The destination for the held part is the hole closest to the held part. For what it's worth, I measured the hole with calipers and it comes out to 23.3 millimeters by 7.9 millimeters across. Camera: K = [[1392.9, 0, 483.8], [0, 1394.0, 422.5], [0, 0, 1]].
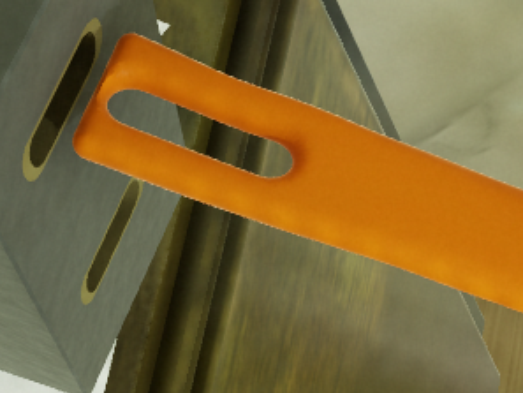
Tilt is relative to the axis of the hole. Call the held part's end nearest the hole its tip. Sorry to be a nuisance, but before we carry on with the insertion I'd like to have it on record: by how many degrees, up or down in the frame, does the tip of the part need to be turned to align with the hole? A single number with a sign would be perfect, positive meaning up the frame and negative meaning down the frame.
-2°

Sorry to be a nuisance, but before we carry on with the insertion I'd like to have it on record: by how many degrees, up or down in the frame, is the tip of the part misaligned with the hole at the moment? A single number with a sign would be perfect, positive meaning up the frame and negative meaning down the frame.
+2°

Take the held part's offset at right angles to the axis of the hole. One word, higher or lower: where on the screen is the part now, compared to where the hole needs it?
higher

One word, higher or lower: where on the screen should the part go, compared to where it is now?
lower

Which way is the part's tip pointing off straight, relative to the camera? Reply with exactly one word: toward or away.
toward

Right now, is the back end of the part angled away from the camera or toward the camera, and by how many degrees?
Away from the camera, 10 degrees
